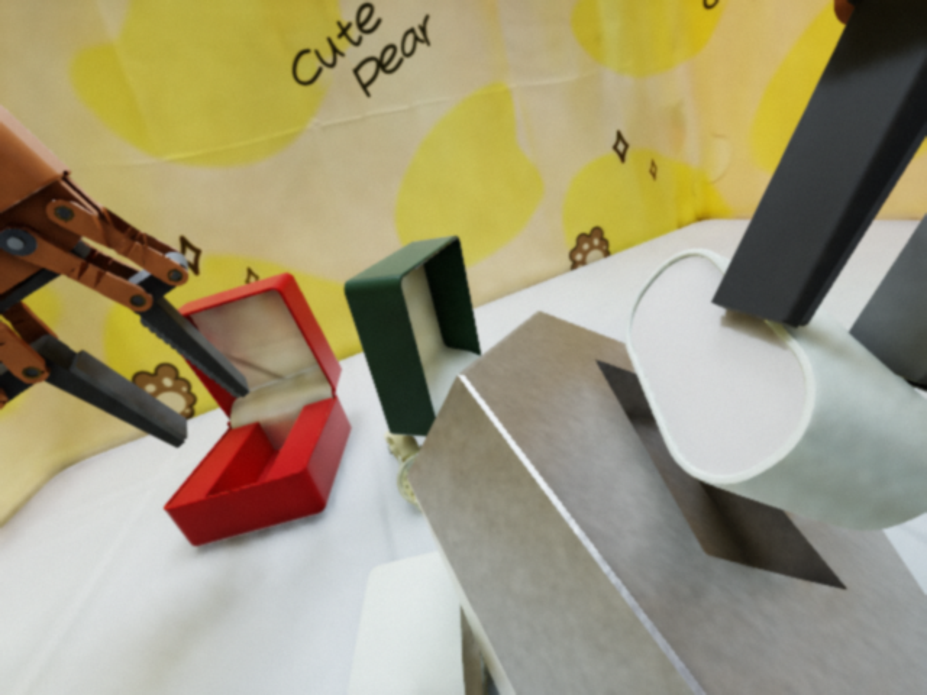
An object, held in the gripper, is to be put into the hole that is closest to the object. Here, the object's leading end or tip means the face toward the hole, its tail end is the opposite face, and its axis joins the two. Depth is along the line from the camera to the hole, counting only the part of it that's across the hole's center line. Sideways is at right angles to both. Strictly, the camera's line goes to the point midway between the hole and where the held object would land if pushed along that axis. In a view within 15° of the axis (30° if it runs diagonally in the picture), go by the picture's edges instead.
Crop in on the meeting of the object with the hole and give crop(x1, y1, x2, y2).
crop(467, 180, 927, 640)
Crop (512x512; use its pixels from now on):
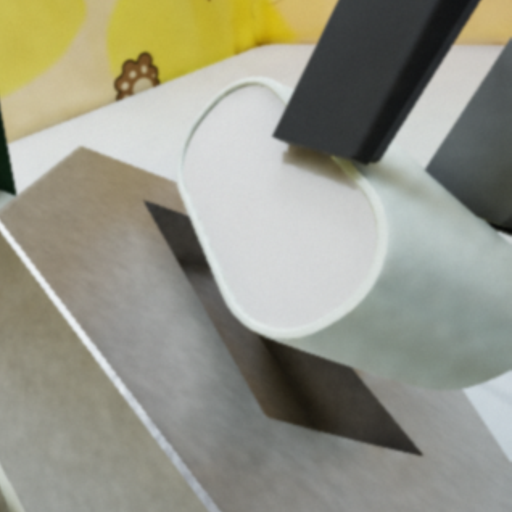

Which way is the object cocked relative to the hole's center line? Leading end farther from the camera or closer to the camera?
Farther

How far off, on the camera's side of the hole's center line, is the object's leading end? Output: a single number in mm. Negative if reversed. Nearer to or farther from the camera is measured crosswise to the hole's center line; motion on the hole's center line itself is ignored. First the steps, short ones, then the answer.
Leading end at (258, 262), hole at (252, 299)
Gap along the axis ≈ 8.2 mm
Pushed straight in, it lands at (239, 283)
Its miss has a component of 5.0 px farther from the camera
Scale that way ≈ 1.37 px/mm
Offset = 5.0 / 1.37 = 3.6 mm
Answer: -3.6

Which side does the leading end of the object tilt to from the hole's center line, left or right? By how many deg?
Left, 7 degrees

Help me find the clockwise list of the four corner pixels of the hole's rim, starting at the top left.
(142, 198), (244, 236), (425, 458), (266, 418)

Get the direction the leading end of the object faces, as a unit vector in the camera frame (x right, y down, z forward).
[-0.40, 0.70, 0.59]

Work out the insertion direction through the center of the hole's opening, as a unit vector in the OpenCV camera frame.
[-0.39, 0.79, 0.47]

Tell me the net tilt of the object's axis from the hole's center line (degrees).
9 degrees
